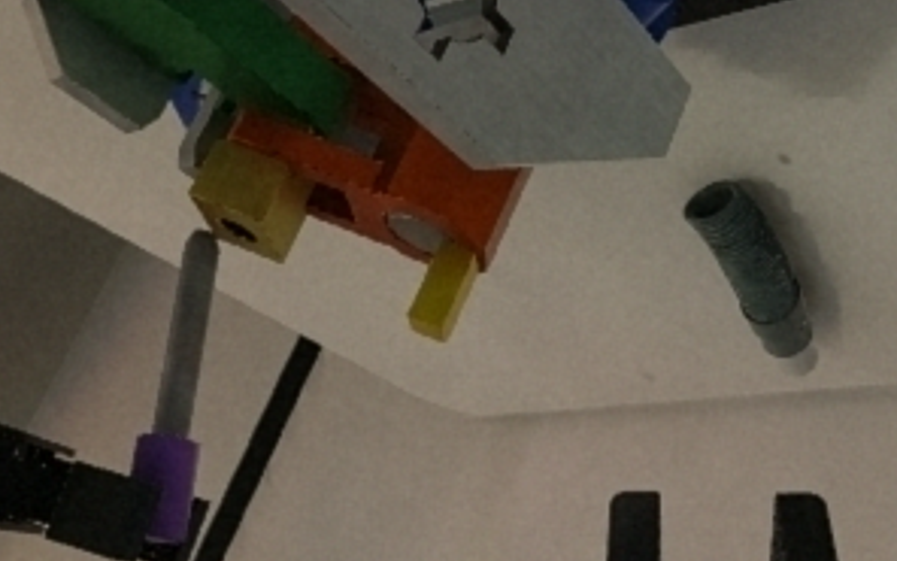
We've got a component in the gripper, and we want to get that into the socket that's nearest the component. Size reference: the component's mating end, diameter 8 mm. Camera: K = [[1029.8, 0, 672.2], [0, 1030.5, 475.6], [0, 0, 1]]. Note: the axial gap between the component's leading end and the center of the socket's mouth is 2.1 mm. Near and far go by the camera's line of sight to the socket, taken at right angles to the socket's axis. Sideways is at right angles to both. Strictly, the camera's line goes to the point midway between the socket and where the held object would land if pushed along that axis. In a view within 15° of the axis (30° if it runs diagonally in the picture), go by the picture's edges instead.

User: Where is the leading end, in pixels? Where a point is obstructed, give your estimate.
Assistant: (205, 232)

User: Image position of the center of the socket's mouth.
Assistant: (237, 230)

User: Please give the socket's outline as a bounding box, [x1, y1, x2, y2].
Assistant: [218, 219, 255, 240]

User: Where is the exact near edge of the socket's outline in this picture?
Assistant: (239, 225)

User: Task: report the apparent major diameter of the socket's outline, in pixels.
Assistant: 40

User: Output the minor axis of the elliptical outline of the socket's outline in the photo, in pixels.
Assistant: 11

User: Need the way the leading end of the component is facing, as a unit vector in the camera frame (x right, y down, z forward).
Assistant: [0.08, -0.98, 0.18]

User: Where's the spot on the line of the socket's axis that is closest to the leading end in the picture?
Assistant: (233, 237)

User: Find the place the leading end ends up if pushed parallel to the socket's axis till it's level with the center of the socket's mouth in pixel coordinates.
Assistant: (208, 225)

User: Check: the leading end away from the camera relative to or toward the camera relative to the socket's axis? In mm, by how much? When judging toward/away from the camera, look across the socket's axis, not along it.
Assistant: Can't tell exactly from this view: somewhere between 1.0 mm toward and 10.0 mm away. A closer look or another angle would help.

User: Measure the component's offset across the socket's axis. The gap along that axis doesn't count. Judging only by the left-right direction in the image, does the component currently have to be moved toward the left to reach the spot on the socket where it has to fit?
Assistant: No

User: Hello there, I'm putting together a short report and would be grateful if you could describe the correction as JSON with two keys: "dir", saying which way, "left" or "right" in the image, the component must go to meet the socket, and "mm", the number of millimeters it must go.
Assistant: {"dir": "right", "mm": 6.0}

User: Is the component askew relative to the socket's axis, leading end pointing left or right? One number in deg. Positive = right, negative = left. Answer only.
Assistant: -15
